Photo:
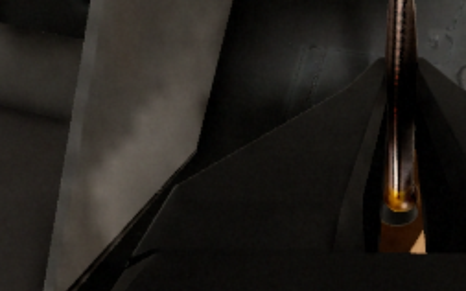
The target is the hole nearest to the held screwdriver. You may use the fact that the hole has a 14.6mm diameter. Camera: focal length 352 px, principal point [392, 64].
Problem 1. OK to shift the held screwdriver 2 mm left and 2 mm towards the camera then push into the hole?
Not yet. Tilt the held screwdriver's rear end 19° away from the camera, pivoting on its leading end. Then make that move, and guide it straight in.

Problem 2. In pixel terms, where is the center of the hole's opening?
[397, 211]

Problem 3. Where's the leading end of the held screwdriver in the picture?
[400, 198]

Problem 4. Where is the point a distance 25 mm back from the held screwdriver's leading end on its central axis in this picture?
[401, 153]

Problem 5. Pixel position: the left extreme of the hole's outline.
[378, 211]

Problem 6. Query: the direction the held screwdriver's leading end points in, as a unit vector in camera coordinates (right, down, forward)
[0.01, 0.83, 0.55]

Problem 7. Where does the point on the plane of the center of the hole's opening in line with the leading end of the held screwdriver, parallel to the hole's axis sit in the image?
[401, 209]

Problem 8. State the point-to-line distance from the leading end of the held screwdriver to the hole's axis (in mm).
2
